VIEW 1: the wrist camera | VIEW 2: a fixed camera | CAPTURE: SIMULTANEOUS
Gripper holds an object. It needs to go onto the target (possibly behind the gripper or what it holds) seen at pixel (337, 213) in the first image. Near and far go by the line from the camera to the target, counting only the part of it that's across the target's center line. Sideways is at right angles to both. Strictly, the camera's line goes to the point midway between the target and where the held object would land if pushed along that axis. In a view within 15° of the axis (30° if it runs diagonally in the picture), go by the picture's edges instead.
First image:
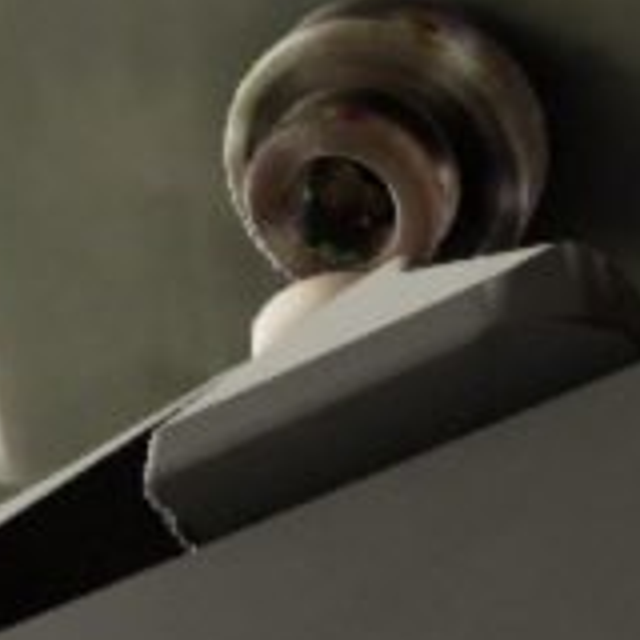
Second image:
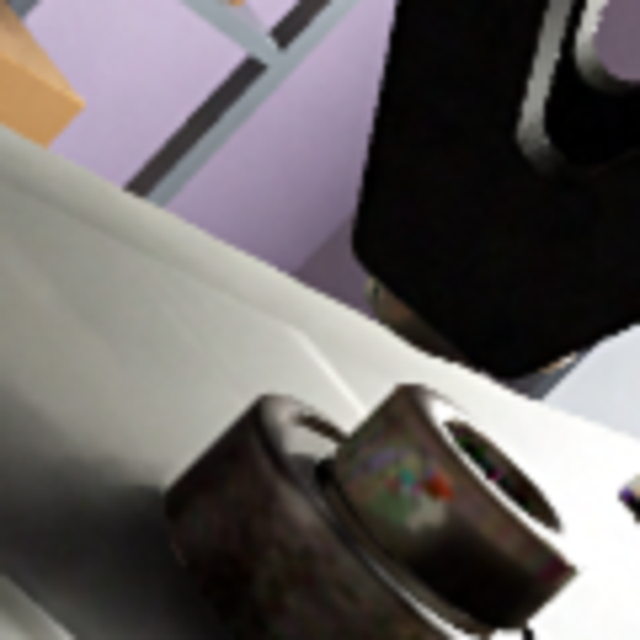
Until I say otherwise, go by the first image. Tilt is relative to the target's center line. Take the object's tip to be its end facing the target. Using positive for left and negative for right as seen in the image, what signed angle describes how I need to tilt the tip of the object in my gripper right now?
-30°

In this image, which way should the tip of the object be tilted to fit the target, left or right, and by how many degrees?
Right, 30 degrees

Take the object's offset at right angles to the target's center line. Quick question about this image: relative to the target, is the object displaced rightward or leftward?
It's displaced rightward.

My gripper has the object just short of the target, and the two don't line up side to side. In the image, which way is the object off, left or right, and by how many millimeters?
Right, 6.0 mm

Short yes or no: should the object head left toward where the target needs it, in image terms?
Yes

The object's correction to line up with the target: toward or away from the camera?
Toward

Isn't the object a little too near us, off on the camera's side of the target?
No
